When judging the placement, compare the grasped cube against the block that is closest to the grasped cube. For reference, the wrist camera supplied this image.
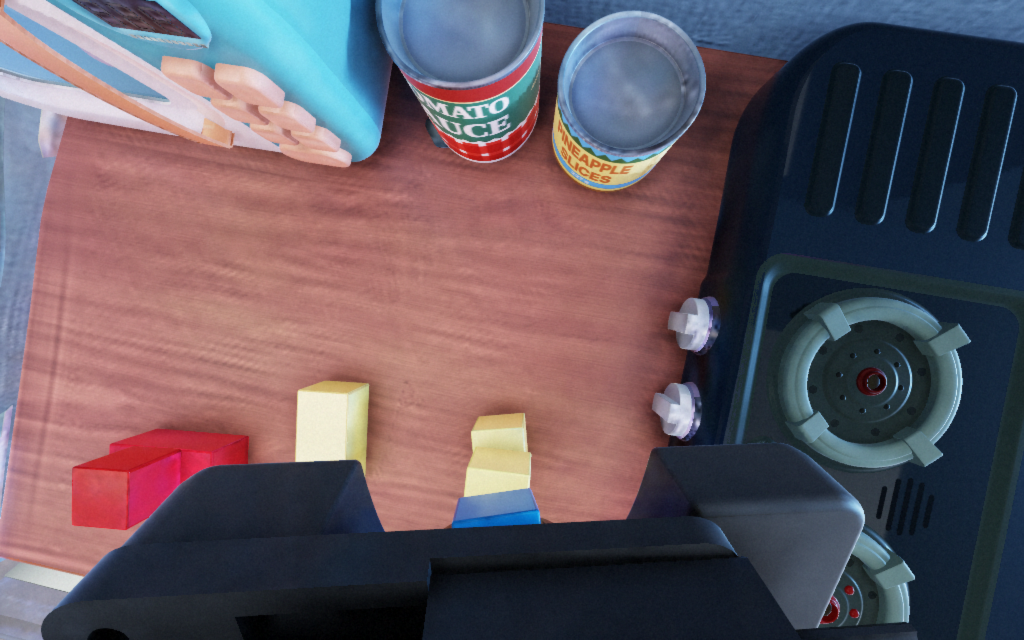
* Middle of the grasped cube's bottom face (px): [498, 530]
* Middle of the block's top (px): [495, 501]
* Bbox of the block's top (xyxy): [460, 467, 531, 535]
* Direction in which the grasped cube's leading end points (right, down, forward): [-0.06, 0.17, 0.98]
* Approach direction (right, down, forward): [0.05, -0.03, 1.00]
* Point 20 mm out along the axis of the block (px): [491, 524]
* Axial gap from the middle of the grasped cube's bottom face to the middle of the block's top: 29.2 mm
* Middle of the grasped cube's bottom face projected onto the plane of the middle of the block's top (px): [503, 495]
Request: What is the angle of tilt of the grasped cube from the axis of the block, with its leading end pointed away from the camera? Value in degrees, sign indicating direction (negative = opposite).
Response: 12
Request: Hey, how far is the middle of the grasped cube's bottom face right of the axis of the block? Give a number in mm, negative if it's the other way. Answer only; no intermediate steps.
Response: 3.3
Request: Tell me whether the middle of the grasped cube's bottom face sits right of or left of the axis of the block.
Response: Right
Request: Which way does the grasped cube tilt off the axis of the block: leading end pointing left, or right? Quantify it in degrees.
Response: Left, 4 degrees
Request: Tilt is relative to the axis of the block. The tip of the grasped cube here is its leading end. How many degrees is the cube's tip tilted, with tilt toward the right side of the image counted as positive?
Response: -4°
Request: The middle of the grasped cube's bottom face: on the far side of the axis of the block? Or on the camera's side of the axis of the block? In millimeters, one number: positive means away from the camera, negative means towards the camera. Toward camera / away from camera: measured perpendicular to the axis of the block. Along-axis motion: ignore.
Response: -3.7
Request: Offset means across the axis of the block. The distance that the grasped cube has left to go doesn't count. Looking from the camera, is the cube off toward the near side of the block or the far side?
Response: Near side
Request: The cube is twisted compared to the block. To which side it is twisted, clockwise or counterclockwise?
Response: Counterclockwise
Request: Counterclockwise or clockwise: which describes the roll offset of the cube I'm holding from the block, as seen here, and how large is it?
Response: Counterclockwise, 12°.
